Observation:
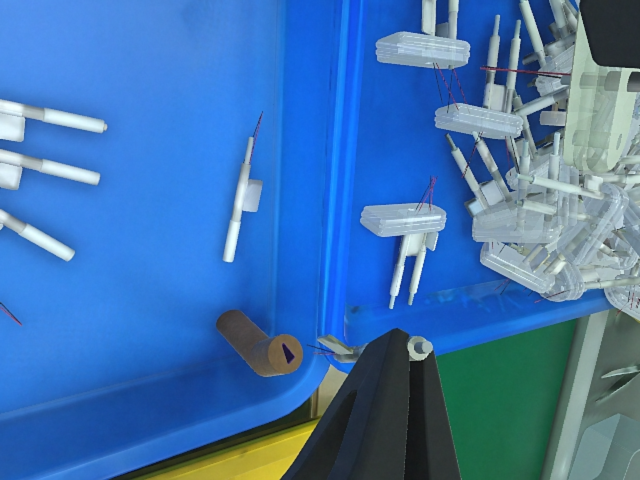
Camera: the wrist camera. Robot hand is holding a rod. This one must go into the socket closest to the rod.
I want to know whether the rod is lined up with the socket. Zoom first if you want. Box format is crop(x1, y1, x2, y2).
crop(270, 290, 410, 430)
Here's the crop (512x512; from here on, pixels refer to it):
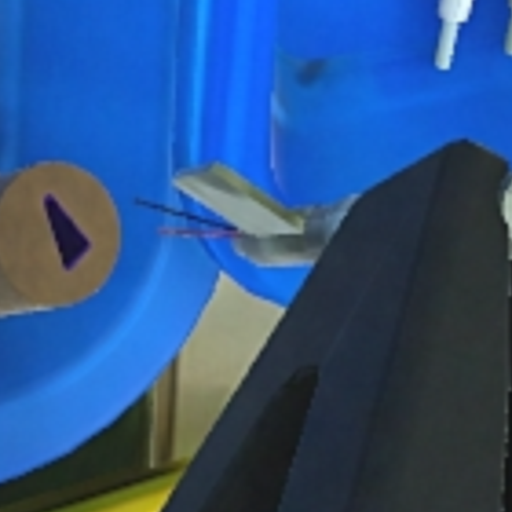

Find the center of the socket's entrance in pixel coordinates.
(58, 232)

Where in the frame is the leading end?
(146, 216)

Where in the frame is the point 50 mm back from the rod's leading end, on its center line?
(328, 186)

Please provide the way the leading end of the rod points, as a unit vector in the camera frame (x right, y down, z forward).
[-0.28, 0.26, 0.92]

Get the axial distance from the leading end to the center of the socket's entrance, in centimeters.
2.67 cm

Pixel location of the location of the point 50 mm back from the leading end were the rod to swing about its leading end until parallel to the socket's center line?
(452, 146)

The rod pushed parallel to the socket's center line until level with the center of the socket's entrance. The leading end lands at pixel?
(35, 241)

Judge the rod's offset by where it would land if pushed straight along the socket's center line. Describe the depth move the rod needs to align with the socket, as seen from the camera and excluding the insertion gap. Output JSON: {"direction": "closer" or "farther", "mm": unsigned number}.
{"direction": "farther", "mm": 2.9}

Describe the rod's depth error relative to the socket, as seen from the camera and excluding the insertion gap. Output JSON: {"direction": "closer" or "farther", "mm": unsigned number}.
{"direction": "closer", "mm": 2.9}

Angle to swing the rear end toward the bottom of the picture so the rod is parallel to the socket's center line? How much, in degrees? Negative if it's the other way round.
-1

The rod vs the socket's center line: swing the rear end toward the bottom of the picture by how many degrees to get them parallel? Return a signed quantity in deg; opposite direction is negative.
-1

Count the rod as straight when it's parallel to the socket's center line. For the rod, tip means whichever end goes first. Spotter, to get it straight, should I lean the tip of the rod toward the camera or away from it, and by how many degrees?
Toward the camera, 13°

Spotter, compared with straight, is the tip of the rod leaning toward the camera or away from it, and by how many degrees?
Away from the camera, 13°
